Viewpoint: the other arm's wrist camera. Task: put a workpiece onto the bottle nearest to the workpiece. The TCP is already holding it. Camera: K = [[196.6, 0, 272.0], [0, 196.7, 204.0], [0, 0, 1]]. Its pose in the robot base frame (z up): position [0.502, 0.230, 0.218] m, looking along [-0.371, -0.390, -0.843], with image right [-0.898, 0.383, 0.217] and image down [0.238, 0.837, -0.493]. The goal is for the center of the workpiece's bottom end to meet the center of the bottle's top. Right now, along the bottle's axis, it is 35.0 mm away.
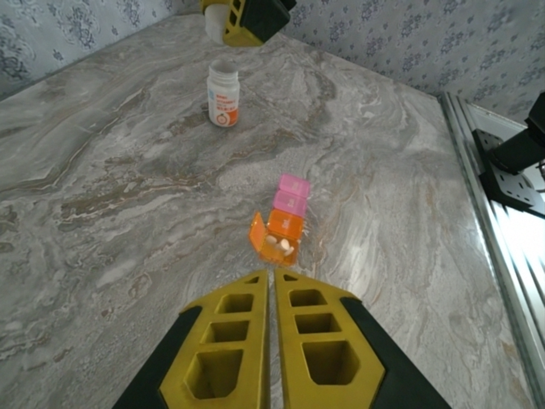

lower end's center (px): (224, 32)
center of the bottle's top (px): (223, 66)
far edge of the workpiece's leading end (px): (224, 20)
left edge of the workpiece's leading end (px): (205, 27)
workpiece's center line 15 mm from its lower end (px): (225, 16)
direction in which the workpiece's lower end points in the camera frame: [-0.26, 0.31, 0.91]
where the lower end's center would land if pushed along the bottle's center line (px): (224, 65)
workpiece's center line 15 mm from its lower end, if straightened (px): (224, 15)

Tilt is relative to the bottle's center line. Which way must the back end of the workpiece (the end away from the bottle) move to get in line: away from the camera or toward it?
Away from the camera

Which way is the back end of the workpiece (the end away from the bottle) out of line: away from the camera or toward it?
Toward it

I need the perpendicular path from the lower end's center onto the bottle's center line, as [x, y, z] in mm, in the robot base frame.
[0.8, 0.5, 0.0]

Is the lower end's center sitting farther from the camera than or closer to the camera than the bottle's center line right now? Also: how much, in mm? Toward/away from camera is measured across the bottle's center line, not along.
Can't tell exactly from this view: probably between 7 mm closer and 4 mm farther. I'd look again from closer, or from another side.

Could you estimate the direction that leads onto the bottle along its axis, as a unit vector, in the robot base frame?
[0.00, 0.00, -1.00]

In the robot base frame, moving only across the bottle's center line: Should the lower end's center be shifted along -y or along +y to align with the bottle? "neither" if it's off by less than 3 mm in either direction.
neither
